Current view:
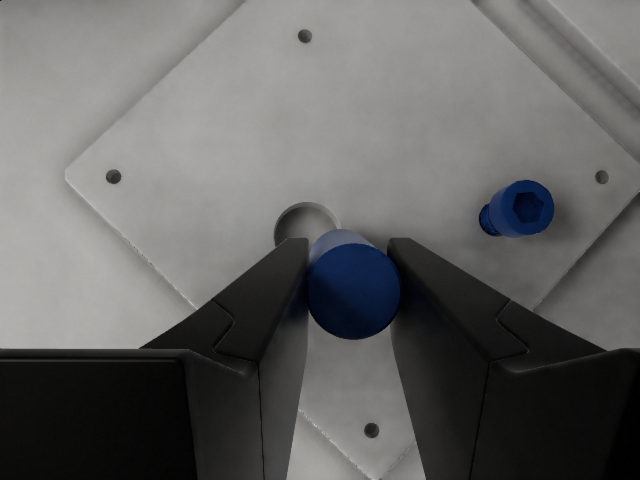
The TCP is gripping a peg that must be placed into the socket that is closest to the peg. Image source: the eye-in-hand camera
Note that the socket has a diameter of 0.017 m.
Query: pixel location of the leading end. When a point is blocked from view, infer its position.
(340, 260)
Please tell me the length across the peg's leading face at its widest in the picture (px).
64 px
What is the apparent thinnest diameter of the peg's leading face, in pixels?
63 px
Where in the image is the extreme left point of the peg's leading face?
(308, 260)
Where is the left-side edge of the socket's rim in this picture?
(273, 235)
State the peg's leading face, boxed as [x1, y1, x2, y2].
[308, 228, 372, 292]
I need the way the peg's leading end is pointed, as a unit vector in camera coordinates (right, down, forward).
[-0.01, -0.07, 1.00]
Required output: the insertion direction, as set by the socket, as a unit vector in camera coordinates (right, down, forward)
[-0.07, 0.09, 0.99]
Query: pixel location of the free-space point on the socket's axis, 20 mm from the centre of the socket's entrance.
(312, 226)
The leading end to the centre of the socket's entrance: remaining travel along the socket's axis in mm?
Can't tell exactly from nearly end-on: roughly 0 to 12 mm. A look from the side would help.
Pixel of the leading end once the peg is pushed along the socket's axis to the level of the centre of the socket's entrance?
(339, 261)
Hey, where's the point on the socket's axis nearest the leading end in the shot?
(308, 234)
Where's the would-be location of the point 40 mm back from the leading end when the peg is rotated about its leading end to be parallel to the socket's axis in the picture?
(365, 247)
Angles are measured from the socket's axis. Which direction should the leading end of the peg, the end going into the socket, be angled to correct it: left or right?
left
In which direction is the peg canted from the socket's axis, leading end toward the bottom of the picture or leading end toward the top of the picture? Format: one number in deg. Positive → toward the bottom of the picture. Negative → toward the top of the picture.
-9
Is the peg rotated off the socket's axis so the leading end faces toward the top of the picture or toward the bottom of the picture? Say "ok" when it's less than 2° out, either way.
Up
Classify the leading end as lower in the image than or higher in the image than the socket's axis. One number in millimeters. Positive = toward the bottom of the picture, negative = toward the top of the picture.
7
